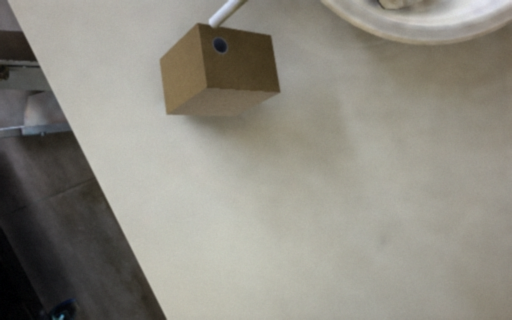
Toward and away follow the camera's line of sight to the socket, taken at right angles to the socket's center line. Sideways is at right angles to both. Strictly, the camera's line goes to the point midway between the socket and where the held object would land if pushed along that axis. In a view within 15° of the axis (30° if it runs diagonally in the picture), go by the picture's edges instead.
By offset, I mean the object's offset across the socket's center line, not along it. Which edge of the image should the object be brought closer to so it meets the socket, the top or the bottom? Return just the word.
bottom
